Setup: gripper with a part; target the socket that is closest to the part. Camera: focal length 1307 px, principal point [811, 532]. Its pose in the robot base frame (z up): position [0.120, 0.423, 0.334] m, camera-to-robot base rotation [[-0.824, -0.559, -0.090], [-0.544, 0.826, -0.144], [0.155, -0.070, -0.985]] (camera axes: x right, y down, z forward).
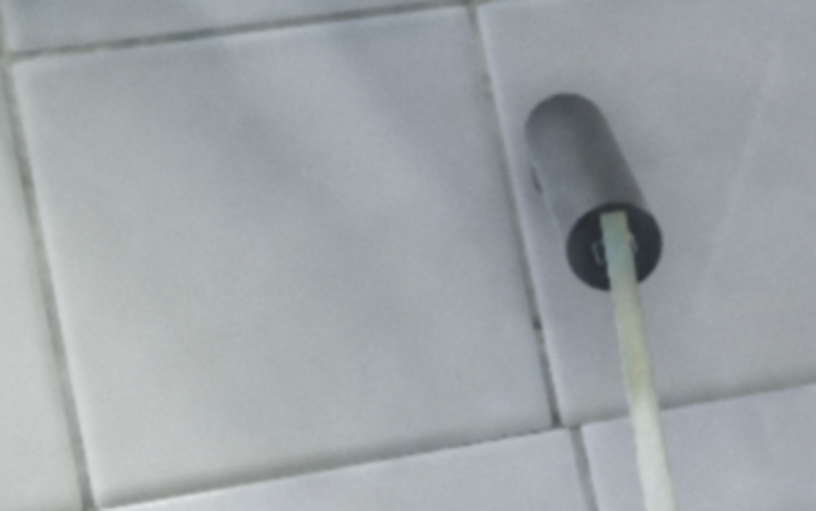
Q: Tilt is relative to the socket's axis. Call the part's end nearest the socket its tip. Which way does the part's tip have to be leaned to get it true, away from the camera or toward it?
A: Away

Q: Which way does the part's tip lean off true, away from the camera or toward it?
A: Toward

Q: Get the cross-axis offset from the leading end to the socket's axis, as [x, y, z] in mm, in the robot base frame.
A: [-4.8, 4.8, -6.3]

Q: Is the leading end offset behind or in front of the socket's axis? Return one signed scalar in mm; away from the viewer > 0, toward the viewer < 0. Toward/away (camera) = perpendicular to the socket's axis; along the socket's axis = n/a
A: -9

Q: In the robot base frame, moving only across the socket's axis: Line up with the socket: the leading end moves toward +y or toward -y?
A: +y

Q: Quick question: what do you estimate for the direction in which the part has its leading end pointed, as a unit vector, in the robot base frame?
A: [0.50, -0.59, -0.63]

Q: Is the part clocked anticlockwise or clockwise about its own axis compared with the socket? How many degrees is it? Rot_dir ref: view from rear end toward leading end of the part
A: 6° clockwise

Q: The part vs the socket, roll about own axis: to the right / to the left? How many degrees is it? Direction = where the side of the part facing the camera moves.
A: 6° right
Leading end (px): [613, 215]
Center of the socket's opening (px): [614, 247]
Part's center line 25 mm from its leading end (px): [625, 291]
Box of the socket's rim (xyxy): [593, 232, 636, 262]
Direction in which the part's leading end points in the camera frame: [-0.19, -0.72, 0.66]
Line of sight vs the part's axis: 33°
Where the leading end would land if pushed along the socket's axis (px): [608, 206]
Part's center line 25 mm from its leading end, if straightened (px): [638, 273]
